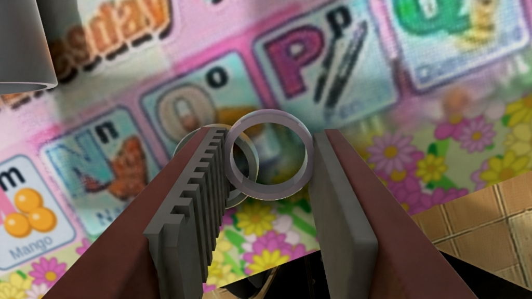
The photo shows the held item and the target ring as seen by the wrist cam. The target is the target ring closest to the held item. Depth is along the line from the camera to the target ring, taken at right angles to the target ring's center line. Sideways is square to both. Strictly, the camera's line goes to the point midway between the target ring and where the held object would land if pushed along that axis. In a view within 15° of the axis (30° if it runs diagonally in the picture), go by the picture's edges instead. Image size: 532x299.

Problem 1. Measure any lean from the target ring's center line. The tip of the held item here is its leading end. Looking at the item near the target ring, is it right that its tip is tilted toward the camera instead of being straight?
Yes
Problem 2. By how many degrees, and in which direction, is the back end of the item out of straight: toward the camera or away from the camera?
8.1°, away from the camera
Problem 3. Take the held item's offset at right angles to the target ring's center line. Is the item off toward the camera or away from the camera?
toward the camera
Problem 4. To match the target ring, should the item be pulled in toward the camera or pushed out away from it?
Pushed out
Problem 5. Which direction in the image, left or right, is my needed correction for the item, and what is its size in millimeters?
Left, 11 mm
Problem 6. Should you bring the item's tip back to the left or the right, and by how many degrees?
The right, 4.3°
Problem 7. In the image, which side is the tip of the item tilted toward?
Left
